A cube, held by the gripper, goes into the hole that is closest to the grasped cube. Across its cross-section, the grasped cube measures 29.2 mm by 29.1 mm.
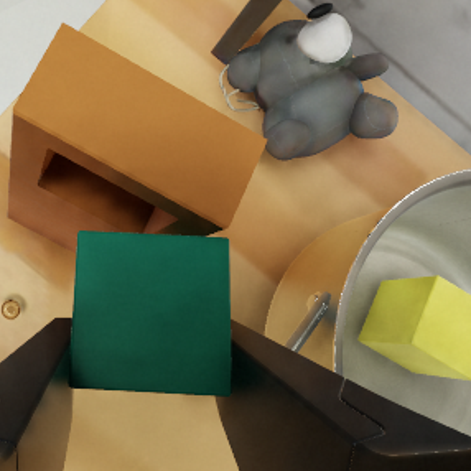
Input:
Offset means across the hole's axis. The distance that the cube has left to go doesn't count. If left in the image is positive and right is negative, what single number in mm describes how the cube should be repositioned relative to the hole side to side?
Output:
+14.3 mm
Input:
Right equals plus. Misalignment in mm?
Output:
14.3 mm
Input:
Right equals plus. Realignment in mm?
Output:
-14.3 mm
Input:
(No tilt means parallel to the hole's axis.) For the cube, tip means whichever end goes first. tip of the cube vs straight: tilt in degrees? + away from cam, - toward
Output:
+2°
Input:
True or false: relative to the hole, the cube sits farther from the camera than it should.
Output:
False
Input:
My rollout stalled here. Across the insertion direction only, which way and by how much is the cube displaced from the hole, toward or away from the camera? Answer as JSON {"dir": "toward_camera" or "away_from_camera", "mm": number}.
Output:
{"dir": "toward_camera", "mm": 5.1}
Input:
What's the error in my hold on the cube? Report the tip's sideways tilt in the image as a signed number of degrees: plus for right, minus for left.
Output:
-23°
